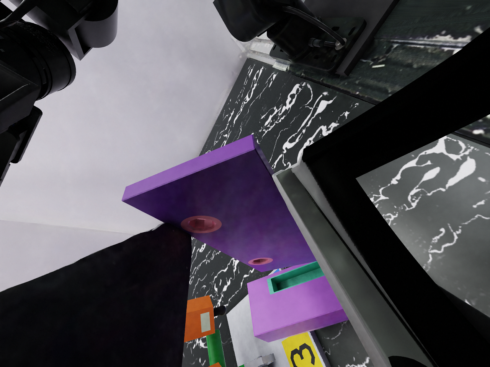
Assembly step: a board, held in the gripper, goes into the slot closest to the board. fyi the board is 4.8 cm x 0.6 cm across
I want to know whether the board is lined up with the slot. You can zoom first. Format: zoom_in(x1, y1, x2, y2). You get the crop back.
zoom_in(140, 60, 390, 310)
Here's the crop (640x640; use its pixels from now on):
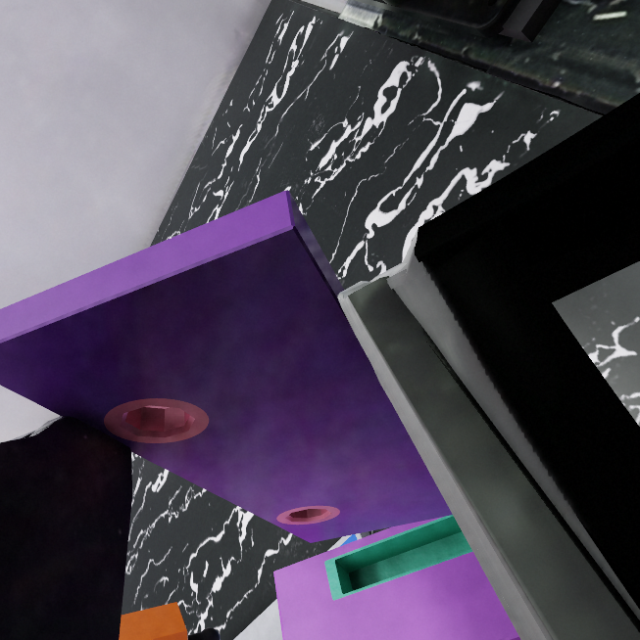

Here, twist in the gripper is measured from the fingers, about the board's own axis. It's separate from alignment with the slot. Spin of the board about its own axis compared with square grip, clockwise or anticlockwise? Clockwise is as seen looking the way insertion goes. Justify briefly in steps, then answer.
Across its leading end, its midline runs from (308, 533) to (460, 502)
Square in the fingers, that would run from (311, 546) to (455, 489)
So it's rolled about 9° clockwise
Answer: clockwise

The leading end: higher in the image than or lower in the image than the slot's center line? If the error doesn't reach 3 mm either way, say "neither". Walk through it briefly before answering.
Leading end at (381, 518), slot at (410, 550)
Gap along the axis ≈ 27.3 mm
Pushed straight in, it lands at (407, 551)
Its miss has a component of 0.3 px toward the bottom of the picture
Scale that way ≈ 3.05 px/mm
Offset = 0.3 / 3.05 = 0.1 mm
Answer: neither

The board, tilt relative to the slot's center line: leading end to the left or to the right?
left

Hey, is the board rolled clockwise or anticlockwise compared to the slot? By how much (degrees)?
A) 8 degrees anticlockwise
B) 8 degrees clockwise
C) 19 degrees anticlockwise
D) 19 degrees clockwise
B

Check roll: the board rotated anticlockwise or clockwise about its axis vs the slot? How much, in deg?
clockwise, 8 degrees

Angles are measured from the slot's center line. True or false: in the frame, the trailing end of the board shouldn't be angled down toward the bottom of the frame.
True

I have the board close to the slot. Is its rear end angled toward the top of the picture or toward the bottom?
Bottom
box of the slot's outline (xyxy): [334, 506, 495, 594]
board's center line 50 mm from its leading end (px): (327, 472)
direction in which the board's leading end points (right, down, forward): [0.42, 0.51, 0.75]
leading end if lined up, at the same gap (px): (384, 517)
